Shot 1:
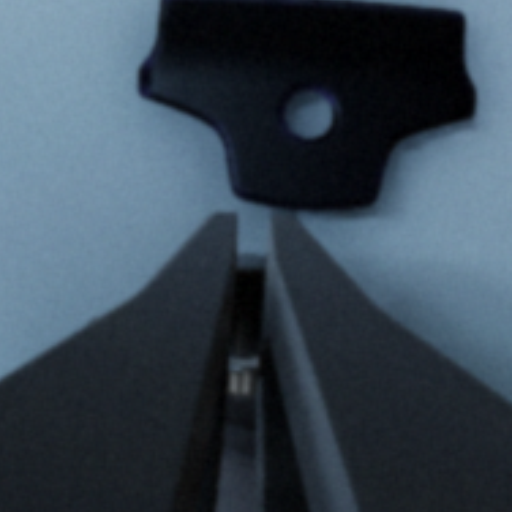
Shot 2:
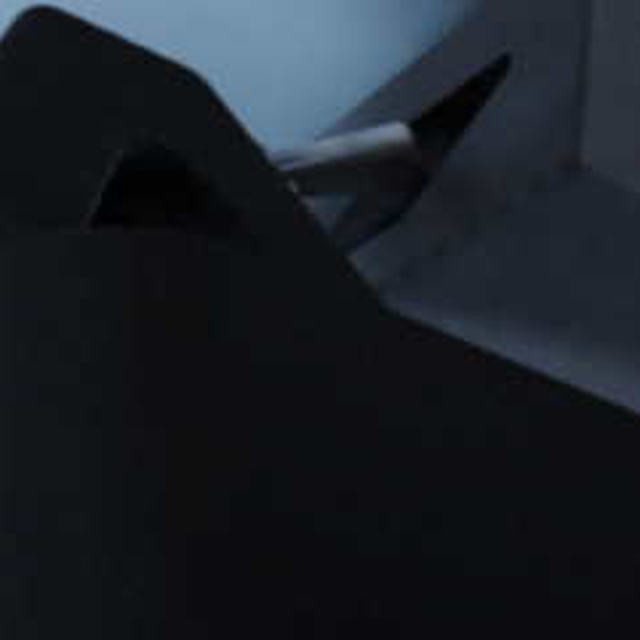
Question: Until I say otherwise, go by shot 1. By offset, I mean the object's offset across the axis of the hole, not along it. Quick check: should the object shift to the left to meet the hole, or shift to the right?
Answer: It should shift to the right.
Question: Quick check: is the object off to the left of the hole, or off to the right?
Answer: It's off to the left.
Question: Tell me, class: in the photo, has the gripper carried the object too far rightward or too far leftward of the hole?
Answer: It has carried it too far leftward.
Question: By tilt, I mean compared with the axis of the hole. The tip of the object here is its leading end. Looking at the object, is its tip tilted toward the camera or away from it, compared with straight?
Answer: toward
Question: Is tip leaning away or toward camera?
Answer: toward
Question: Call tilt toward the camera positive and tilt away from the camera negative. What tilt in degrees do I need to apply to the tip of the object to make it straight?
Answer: -3°
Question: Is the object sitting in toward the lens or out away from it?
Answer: in
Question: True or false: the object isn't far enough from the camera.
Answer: True
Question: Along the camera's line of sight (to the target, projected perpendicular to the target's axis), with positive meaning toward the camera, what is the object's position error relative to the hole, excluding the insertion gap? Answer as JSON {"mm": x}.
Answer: {"mm": 3.9}
